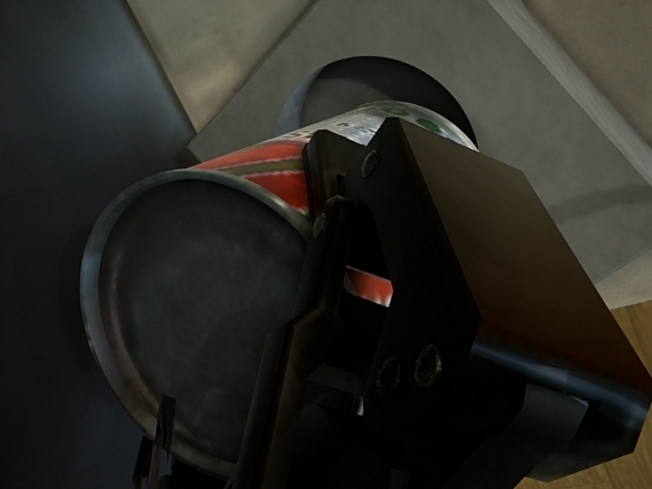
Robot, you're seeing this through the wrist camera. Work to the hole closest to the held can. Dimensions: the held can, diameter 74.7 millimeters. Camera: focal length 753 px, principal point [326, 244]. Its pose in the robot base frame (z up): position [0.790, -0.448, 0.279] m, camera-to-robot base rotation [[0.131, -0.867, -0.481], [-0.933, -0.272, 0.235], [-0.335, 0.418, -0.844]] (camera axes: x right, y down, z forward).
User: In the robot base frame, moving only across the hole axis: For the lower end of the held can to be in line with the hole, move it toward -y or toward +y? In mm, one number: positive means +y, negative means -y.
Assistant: 11.6
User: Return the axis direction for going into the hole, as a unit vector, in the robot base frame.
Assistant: [0.00, 0.00, -1.00]
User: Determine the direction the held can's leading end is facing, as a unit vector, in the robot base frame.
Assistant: [-0.10, -0.12, -0.99]
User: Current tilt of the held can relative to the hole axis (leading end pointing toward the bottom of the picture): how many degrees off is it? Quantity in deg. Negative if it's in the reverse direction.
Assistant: 7
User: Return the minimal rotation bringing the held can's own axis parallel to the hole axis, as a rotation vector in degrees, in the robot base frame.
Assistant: [7, -6, 0]
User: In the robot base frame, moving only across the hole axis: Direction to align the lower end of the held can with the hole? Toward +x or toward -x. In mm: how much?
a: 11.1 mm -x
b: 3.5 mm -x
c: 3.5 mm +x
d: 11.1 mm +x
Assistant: d
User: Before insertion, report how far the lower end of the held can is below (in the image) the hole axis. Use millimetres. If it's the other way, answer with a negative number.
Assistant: 12.6
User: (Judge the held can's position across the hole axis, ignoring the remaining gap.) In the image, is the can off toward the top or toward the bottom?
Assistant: Bottom
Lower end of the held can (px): [392, 208]
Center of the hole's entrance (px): [372, 163]
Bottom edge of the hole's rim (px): [369, 258]
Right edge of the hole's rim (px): [479, 176]
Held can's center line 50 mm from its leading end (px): [331, 251]
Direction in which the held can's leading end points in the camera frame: [0.43, -0.29, 0.85]
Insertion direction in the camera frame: [0.33, -0.42, 0.84]
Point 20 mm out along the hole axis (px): [355, 183]
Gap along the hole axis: 8.1 mm
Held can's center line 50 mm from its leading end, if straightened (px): [347, 272]
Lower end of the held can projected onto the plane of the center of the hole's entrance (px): [397, 199]
